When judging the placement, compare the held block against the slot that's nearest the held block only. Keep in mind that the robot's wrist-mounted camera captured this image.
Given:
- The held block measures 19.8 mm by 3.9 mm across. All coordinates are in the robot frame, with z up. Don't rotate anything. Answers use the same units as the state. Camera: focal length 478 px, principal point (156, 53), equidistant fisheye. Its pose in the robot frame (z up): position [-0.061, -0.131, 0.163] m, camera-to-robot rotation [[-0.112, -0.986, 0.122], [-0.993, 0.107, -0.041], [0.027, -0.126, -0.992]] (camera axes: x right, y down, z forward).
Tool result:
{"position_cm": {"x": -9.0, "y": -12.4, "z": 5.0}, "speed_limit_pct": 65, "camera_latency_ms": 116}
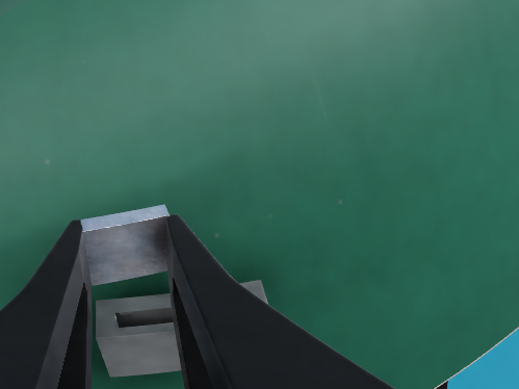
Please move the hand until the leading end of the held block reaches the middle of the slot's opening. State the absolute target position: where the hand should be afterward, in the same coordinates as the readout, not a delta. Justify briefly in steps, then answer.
Now at {"x": -9.0, "y": -12.4, "z": 5.0}
Move by {"x": -2.3, "y": -0.3, "z": -2.2}
x: -9.0 - 2.3 = -11.3
y: -12.4 - 0.3 = -12.7
z: 5.0 - 2.2 = 2.8
Answer: {"x": -11.3, "y": -12.7, "z": 2.8}
